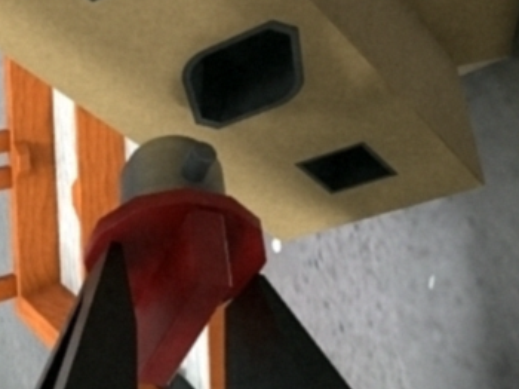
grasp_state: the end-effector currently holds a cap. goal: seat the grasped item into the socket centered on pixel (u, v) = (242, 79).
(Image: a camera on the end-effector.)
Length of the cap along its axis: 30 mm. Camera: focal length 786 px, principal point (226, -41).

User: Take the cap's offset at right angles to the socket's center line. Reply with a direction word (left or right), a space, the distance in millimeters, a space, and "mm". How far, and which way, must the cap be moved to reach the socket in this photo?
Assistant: right 11.8 mm
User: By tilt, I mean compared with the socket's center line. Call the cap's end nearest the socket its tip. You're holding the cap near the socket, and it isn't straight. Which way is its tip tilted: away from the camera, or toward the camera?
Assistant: away
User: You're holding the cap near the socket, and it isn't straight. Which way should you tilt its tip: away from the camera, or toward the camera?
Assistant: toward
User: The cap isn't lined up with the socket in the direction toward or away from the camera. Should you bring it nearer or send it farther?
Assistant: Nearer
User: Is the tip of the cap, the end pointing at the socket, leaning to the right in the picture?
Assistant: No
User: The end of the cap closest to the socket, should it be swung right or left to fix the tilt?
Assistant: It should be swung right.
